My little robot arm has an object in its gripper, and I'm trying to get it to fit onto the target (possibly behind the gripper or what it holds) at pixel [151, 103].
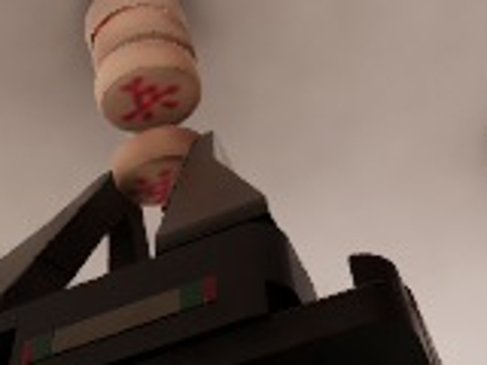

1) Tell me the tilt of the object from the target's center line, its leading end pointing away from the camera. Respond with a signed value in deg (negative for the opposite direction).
-5.2
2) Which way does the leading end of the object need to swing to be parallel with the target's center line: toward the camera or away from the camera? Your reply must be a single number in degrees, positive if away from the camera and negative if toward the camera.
5.2
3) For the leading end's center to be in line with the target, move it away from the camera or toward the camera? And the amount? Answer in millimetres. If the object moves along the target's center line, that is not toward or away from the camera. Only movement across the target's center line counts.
Toward, 17.1 mm
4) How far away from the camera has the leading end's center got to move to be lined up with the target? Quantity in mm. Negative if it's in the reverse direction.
-17.1
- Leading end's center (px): (160, 151)
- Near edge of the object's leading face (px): (154, 124)
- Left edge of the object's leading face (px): (112, 161)
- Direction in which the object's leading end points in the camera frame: [-0.19, -0.85, 0.49]
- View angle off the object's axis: 57.4°
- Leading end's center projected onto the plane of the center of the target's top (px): (158, 145)
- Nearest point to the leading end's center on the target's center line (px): (153, 110)
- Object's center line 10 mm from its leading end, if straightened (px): (166, 181)
